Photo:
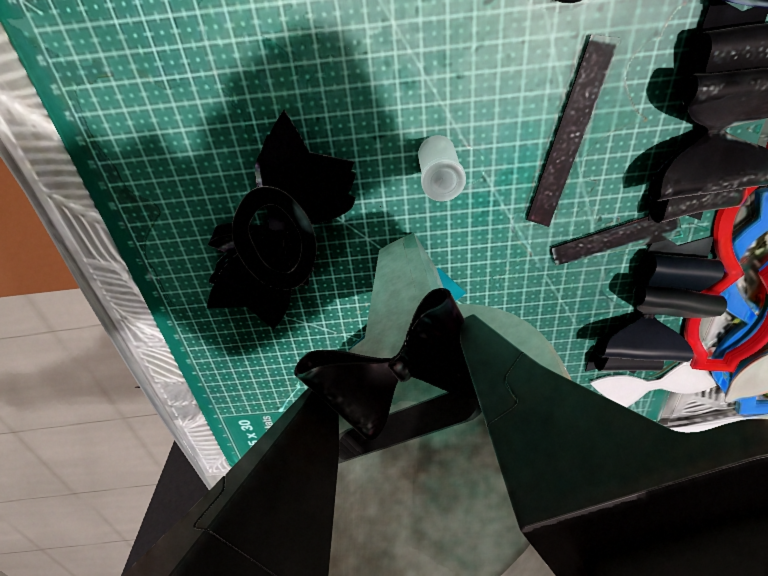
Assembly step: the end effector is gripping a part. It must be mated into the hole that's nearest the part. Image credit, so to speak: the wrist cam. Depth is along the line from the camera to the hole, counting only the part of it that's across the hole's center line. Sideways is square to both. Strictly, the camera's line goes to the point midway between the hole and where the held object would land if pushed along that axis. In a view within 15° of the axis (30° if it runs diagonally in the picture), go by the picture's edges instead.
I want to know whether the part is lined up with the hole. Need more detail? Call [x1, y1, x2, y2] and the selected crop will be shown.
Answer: [310, 236, 650, 576]
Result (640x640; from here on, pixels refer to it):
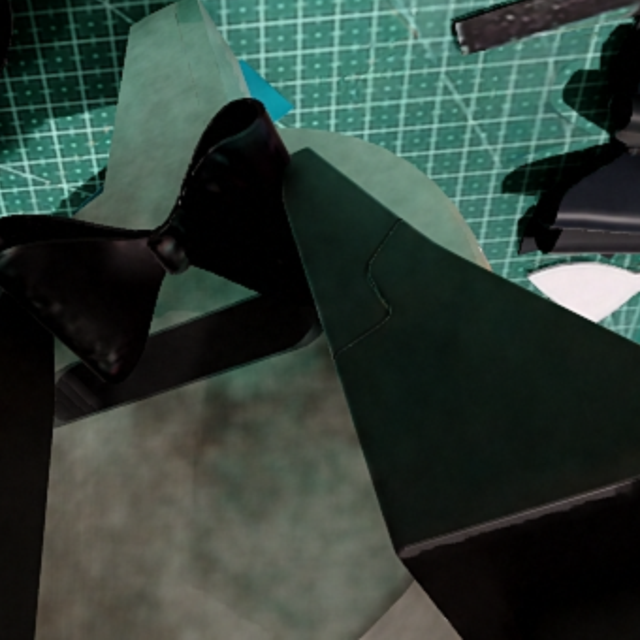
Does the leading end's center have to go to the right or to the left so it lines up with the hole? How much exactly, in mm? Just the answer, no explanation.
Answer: Left, 8.3 mm
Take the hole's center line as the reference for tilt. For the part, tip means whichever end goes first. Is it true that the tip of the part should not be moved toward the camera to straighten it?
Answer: Yes
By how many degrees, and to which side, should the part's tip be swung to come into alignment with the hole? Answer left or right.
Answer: 2.1 degrees, right
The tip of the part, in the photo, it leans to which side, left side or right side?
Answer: left
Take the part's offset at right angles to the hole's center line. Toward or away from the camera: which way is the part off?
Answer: Toward the camera
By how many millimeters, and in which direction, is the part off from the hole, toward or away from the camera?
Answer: 5.0 mm toward the camera
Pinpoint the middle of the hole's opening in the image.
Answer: [175, 356]
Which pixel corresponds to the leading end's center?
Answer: [220, 327]
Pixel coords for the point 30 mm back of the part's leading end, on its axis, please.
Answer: [121, 199]
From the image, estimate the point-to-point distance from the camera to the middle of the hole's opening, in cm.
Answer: 14.5 cm
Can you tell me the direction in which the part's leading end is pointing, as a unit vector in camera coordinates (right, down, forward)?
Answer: [0.50, 0.72, 0.47]
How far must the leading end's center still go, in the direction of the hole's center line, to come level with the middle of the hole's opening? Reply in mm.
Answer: 3.1 mm
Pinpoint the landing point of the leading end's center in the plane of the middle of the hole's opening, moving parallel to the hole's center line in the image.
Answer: [229, 338]
